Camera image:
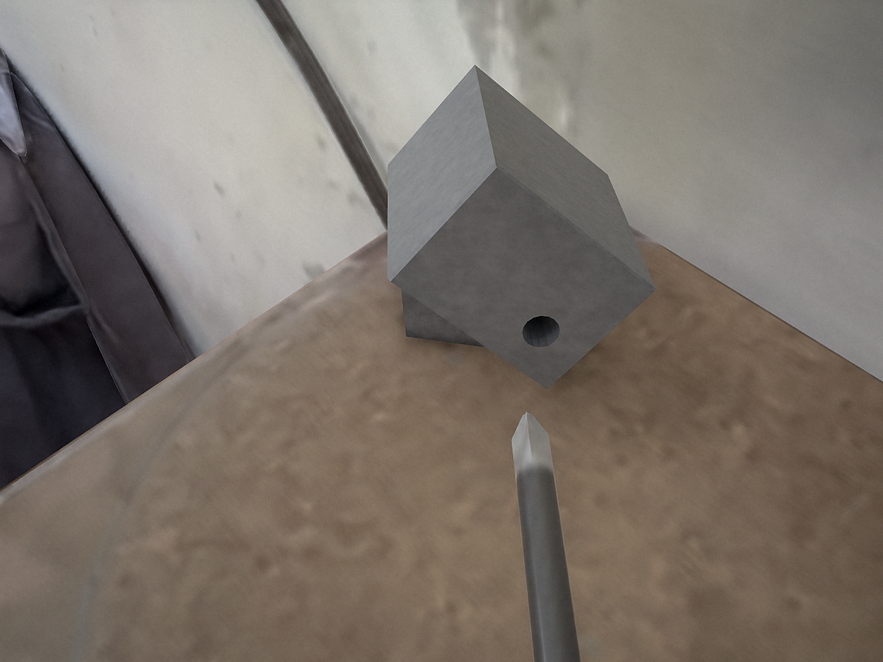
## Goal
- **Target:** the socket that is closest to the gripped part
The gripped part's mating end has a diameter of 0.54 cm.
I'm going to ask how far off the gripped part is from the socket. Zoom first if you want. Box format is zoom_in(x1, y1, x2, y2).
zoom_in(290, 220, 680, 610)
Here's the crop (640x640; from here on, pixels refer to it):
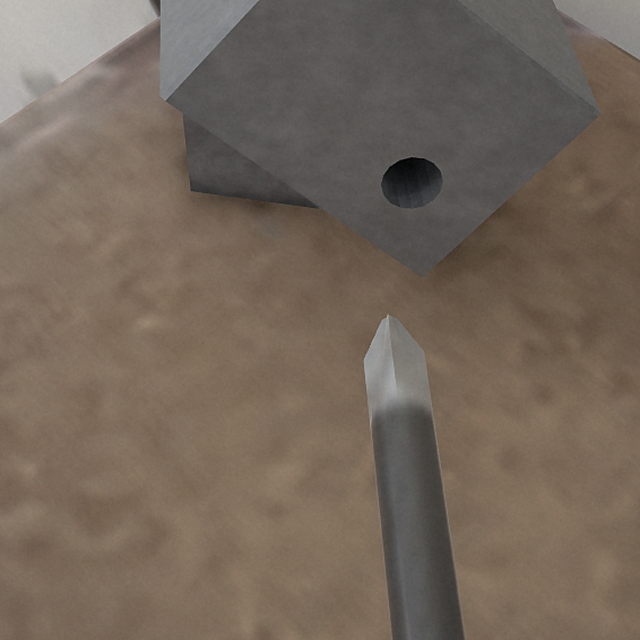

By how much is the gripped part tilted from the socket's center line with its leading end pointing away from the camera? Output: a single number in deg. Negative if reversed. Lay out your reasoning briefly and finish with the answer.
Leading end at [389, 318]
30 mm back along its center line: [420, 577]
If it were straight, that would be at [434, 566]
The difference has a component of 8.9 px away from the camera
At about 9.18 px/mm, that's 8.9 / 9.18 = 1.0 mm
Its back end leans asin(1.0 / 30) = 2° that way, so its leading end points toward the camera
Answer: -2

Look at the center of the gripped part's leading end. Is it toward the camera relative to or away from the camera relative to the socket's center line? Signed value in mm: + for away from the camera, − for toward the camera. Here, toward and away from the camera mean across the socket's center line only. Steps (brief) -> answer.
Leading end at [389, 318], socket at [411, 183]
Gap along the axis ≈ 27.0 mm
Pushed straight in, it lands at [359, 157]
Its miss has a component of 35.4 px toward the camera
Scale that way ≈ 7.9 px/mm
Offset = 35.4 / 7.9 = 4.5 mm
Answer: -4.5

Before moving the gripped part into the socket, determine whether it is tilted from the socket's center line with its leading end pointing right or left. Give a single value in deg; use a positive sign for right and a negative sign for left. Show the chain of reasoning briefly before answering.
Leading end at [389, 318]
30 mm back along its center line: [420, 577]
If it were straight, that would be at [434, 566]
The difference has a component of 16.2 px left
At about 13.22 px/mm, that's 16.2 / 13.22 = 1.2 mm
Its back end leans asin(1.2 / 30) = 2° that way, so its leading end points right
Answer: 2
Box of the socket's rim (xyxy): [380, 157, 443, 208]
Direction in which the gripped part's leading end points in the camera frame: [-0.01, -0.59, 0.81]
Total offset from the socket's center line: 6.6 mm
